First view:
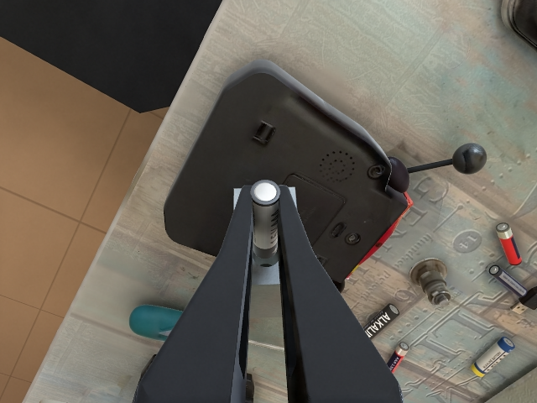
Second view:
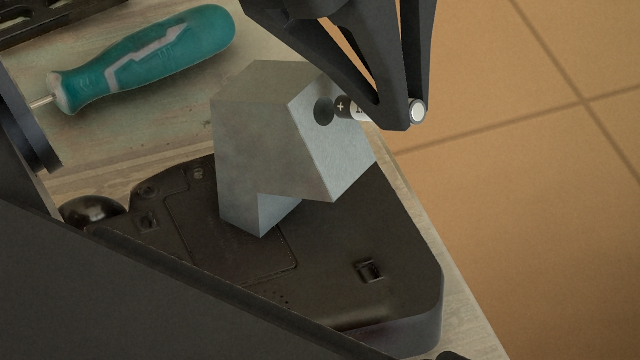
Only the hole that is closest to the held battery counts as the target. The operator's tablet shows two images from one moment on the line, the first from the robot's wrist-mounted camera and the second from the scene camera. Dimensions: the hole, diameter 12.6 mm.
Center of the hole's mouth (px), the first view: x=266, y=254
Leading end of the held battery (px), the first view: x=265, y=249
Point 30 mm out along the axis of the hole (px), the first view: x=267, y=221
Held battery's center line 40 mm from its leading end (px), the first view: x=265, y=198
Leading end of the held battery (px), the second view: x=339, y=106
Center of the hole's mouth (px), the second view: x=324, y=111
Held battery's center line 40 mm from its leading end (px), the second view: x=410, y=111
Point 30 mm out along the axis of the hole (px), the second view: x=374, y=114
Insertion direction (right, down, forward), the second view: [-0.69, -0.08, 0.72]
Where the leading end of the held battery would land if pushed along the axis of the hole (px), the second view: x=323, y=105
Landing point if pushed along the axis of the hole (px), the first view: x=264, y=259
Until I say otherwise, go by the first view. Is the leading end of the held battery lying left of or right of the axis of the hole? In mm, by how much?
Left, 0.6 mm
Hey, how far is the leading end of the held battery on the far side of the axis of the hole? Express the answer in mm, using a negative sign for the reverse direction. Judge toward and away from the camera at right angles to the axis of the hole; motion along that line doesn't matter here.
-2.5
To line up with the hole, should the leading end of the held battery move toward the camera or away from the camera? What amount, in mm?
Away, 2.5 mm
